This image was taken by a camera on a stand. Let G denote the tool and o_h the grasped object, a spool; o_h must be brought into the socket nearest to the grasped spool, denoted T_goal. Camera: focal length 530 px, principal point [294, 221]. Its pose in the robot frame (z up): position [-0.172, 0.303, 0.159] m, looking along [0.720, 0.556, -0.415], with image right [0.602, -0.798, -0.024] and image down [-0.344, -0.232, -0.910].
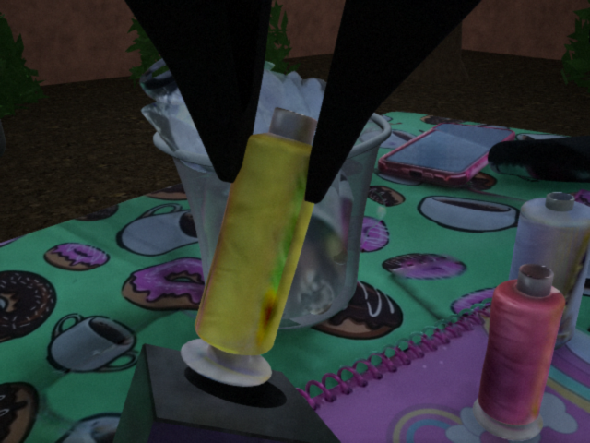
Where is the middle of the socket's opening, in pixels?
[235, 384]
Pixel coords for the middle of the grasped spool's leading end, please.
[226, 363]
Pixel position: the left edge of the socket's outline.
[184, 369]
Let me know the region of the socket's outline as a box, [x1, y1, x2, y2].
[184, 364, 286, 407]
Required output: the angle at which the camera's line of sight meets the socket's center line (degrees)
73°
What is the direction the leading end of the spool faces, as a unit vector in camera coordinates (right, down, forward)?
[-0.28, 0.95, 0.13]
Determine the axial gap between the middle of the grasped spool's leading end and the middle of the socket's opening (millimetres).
6 mm
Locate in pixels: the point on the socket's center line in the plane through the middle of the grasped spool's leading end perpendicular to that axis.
[242, 362]
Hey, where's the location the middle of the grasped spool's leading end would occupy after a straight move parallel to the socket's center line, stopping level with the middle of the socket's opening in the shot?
[219, 386]
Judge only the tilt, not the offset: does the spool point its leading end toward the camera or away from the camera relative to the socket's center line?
away
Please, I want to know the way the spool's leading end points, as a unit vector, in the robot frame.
[-0.40, 0.07, -0.91]
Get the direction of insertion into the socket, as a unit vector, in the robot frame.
[-0.52, 0.00, -0.86]
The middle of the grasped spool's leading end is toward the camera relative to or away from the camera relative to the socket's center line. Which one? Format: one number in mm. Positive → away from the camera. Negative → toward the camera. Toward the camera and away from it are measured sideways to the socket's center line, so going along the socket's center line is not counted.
-5
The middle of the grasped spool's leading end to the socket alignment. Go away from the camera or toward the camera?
away
